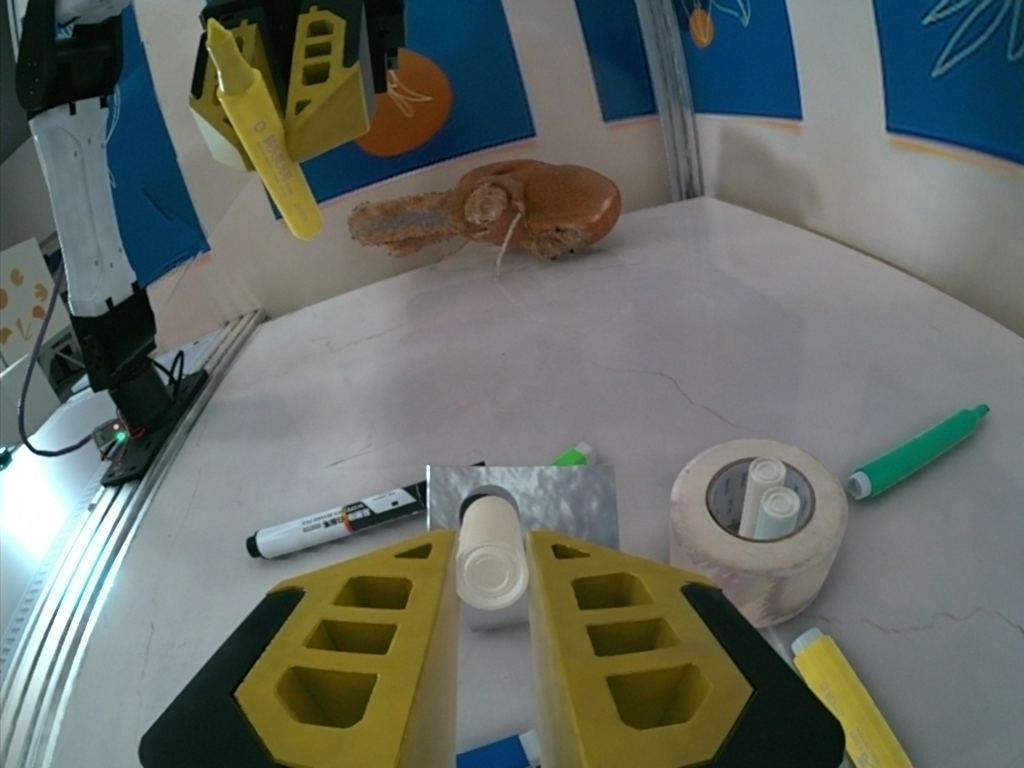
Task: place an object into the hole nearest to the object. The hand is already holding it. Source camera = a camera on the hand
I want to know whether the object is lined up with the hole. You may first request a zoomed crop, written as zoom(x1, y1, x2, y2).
zoom(400, 450, 570, 620)
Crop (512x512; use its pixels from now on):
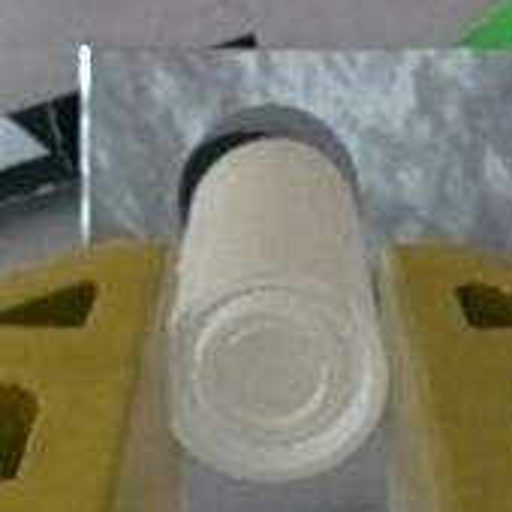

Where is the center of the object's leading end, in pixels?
(274, 219)

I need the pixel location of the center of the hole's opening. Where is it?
(271, 195)

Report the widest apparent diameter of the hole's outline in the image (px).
184 px

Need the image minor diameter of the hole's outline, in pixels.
181 px

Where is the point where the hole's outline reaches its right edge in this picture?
(363, 196)

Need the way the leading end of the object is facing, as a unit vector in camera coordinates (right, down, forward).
[-0.04, 0.03, 1.00]

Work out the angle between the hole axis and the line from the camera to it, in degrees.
8°

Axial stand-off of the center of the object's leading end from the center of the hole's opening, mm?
Unclear when looking along the axis: about 0 to 10 mm. A side view would help.

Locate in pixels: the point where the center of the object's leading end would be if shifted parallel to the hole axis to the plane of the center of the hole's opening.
(270, 220)

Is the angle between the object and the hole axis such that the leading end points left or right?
right

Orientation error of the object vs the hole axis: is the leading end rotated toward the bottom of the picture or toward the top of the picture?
up

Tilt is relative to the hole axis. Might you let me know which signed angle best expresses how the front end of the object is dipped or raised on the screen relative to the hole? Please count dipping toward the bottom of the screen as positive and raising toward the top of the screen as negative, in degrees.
-18°

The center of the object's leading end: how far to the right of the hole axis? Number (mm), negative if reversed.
0.0
